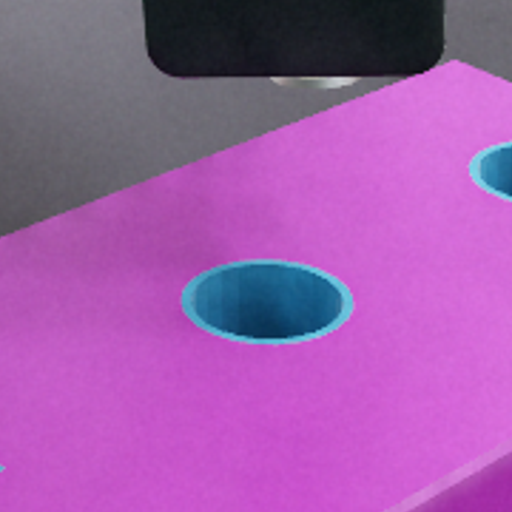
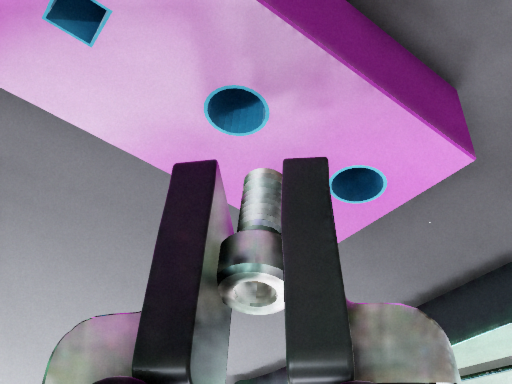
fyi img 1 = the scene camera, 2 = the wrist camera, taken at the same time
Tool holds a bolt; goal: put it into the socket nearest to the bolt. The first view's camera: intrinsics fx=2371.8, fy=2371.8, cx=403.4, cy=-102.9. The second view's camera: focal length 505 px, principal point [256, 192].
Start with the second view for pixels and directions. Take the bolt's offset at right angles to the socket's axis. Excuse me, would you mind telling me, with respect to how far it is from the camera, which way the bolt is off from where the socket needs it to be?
Too far from the camera

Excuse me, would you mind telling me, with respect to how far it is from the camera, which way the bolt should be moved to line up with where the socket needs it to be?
Nearer the camera

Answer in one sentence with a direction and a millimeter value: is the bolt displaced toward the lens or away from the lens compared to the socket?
It is displaced 2 mm away from the lens.

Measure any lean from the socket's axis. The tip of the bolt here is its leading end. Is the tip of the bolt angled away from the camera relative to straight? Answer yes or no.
yes

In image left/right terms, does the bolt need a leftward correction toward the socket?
Yes

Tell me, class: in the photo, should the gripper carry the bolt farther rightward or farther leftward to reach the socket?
It should carry it farther leftward.

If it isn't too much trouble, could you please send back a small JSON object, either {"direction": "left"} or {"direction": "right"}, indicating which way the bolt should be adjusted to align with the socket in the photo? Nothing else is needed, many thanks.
{"direction": "left"}
